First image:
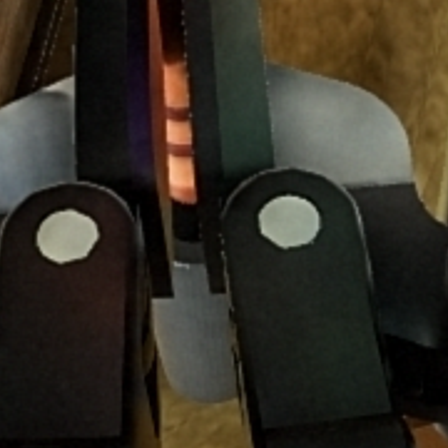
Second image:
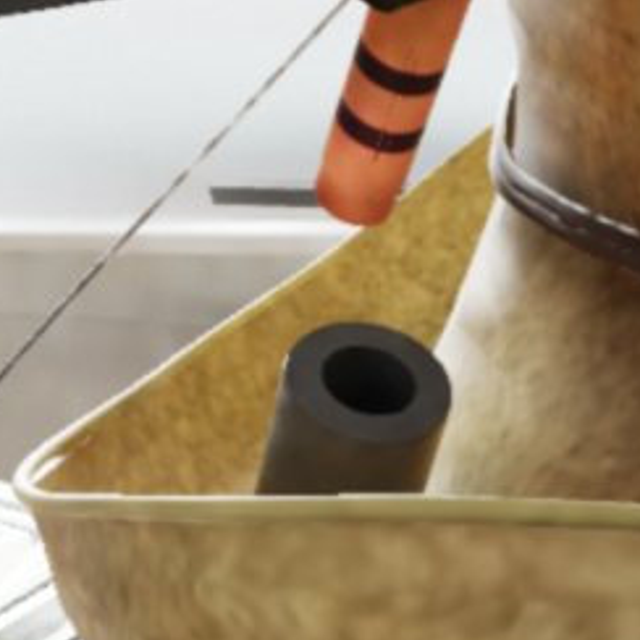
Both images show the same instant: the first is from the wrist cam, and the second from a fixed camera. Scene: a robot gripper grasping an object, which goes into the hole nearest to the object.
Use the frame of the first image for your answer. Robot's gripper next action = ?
Swing the object's back end 5° nearer to the camera, pivoting on its leading end. Shift the object 6.5 mm further from the camera. Then slide it straight in.
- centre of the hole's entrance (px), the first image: x=195, y=213
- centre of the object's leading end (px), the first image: x=192, y=180
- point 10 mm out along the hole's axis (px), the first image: x=190, y=172
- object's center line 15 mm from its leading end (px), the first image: x=183, y=100
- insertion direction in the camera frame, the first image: [0.03, 0.63, 0.78]
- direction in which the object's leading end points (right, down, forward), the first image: [0.04, 0.69, 0.73]
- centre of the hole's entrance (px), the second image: x=368, y=380
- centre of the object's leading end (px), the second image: x=352, y=200
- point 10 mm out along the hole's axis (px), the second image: x=389, y=302
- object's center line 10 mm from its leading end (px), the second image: x=380, y=117
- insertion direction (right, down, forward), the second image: [-0.15, 0.73, 0.66]
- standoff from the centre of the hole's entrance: 17.8 mm
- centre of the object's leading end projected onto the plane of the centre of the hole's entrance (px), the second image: x=318, y=341
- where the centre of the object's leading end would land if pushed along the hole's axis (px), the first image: x=200, y=254
